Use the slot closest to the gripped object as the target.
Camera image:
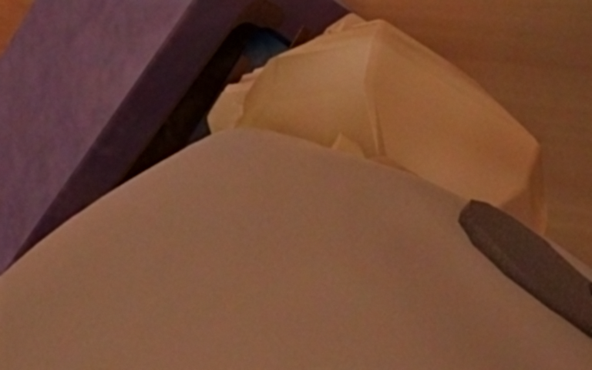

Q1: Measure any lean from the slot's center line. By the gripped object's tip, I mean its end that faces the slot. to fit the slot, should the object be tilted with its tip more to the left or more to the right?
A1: right
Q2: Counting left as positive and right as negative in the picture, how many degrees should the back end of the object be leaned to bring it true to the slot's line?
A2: 8°
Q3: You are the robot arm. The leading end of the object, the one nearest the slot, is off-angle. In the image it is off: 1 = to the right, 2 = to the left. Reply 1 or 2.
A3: 2
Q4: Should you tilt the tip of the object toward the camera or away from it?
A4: away
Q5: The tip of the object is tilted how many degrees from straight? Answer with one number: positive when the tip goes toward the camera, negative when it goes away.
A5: +2°
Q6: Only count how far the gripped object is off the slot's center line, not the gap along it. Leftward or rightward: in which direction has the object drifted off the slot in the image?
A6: Rightward
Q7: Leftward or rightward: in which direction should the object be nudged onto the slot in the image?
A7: Leftward
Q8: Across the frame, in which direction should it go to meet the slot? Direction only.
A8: left
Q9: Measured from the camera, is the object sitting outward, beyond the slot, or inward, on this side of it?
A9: Inward
